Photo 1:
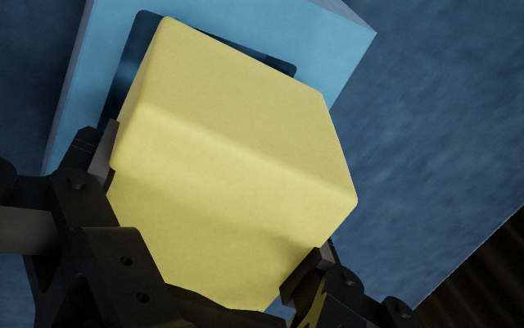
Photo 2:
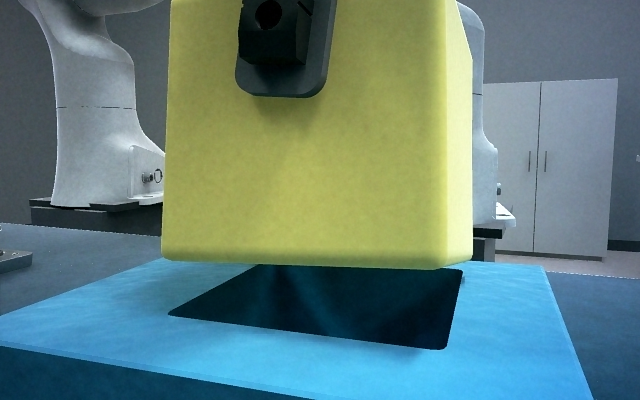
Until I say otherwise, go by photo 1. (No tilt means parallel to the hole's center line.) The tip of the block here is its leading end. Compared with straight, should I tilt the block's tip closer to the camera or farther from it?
Closer to the camera.
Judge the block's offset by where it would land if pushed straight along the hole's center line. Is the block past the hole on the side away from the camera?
Yes
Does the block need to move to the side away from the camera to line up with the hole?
No
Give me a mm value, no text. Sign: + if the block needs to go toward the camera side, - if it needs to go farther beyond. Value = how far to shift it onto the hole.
1.6
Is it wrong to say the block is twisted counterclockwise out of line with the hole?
Yes
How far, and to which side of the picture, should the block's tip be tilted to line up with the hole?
11° to the left
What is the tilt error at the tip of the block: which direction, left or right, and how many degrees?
Right, 11°
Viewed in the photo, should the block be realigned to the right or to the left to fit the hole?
Left
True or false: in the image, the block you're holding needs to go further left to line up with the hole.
True
